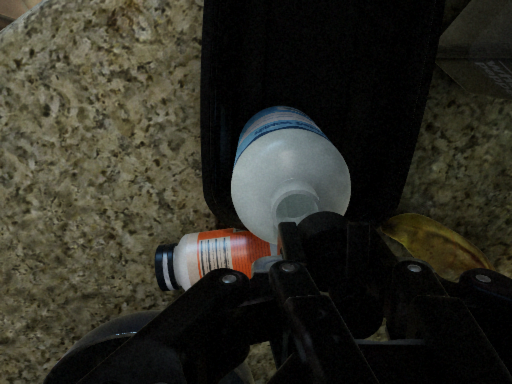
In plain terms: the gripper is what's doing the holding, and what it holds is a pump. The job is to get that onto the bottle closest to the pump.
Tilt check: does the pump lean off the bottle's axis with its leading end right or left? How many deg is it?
1° left
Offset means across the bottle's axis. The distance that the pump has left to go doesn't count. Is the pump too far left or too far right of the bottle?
right
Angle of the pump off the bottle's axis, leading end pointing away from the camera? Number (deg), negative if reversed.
1
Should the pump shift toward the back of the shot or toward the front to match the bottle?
Toward the front
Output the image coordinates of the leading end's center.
(323, 241)
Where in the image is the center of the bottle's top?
(297, 214)
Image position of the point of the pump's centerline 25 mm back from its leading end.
(336, 269)
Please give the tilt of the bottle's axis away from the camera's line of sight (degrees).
23
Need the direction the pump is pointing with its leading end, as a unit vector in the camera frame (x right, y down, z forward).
[-0.02, -0.30, 0.95]
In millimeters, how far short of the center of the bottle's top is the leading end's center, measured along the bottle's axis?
19.1 mm
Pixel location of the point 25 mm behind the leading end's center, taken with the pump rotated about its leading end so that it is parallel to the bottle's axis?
(335, 270)
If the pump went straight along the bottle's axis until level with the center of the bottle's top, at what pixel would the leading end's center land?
(317, 223)
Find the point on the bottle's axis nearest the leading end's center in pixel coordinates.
(301, 230)
